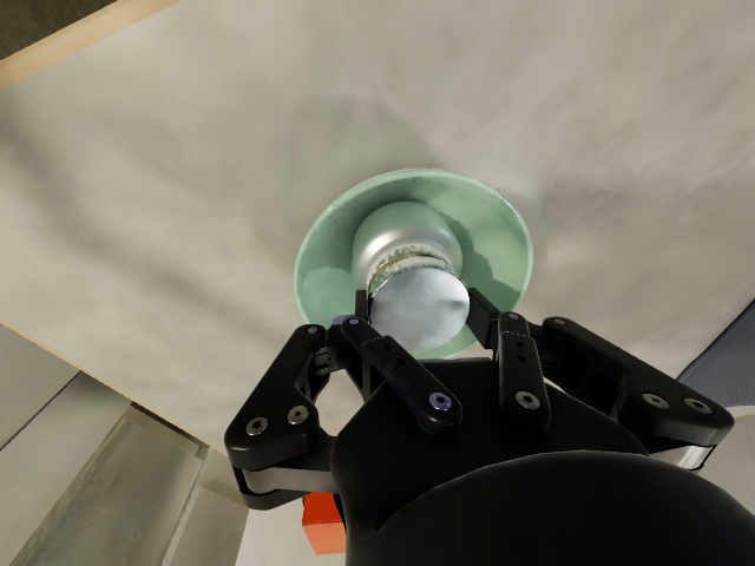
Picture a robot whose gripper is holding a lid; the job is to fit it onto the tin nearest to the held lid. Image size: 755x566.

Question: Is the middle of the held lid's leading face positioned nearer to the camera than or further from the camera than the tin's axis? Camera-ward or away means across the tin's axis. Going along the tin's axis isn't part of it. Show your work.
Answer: Leading end at (416,301), tin at (412,290)
Gap along the axis ≈ 5.5 mm
Pushed straight on, it lands at (414,296)
Its miss has a component of 5.7 px further from the camera
Scale that way ≈ 1.16 px/mm
Offset = 5.7 / 1.16 = 4.9 mm
Answer: Further
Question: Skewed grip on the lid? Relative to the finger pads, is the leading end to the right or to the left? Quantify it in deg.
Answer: 0°
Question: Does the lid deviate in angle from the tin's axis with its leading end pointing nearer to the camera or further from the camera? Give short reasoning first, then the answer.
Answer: Leading end at (416,301)
10 mm back along its center line: (419,310)
If it were straight, that would be at (419,311)
The difference has a component of 1.7 px nearer to the camera
At about 1.18 px/mm, that's 1.7 / 1.18 = 1.4 mm
Its back end leans asin(1.4 / 10) = 8° that way, so its leading end points further from the camera
Answer: Further
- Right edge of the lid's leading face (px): (463,287)
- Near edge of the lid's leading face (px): (403,258)
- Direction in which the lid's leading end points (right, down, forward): [-0.05, -0.45, 0.89]
